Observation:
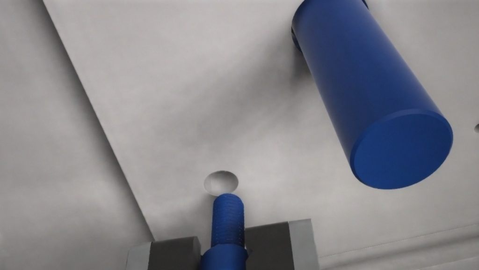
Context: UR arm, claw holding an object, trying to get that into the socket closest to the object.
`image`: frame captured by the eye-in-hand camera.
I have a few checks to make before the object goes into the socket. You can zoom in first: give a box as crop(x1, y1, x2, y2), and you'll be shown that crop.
crop(150, 120, 300, 270)
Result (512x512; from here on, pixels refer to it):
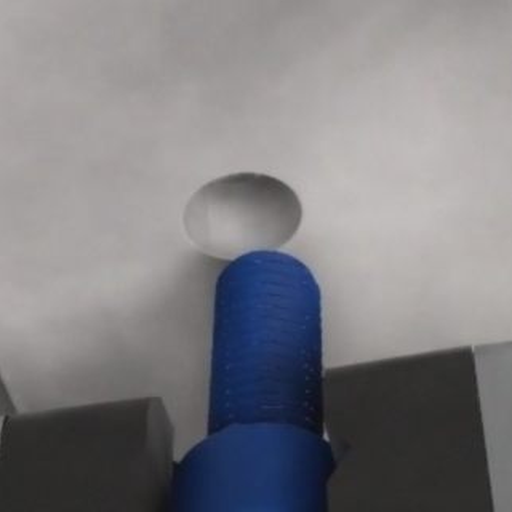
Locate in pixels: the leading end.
x=267, y=291
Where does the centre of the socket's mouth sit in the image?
x=242, y=218
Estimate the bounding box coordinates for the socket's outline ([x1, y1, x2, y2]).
[184, 175, 300, 259]
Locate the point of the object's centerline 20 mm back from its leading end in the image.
x=264, y=490
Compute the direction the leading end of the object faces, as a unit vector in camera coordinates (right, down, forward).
[-0.01, -0.53, 0.85]
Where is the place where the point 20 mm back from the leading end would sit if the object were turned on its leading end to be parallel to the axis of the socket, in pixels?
x=296, y=511
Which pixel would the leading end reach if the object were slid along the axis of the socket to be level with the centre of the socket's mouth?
x=262, y=248
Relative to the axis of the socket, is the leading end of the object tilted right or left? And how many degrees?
Right, 5°
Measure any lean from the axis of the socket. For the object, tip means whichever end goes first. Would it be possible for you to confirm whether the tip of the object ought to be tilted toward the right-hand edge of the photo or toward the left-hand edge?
It ought to be tilted toward the left-hand edge.
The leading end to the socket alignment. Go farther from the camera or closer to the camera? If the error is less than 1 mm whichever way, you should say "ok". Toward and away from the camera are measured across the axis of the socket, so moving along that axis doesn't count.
Closer
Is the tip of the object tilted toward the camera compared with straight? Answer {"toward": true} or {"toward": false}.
{"toward": false}
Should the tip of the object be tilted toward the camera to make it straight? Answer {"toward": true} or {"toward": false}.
{"toward": true}
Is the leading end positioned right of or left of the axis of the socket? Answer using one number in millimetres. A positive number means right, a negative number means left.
1.2
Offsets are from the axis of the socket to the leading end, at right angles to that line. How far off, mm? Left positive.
-1.2 mm
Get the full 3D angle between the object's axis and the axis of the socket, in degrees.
9°
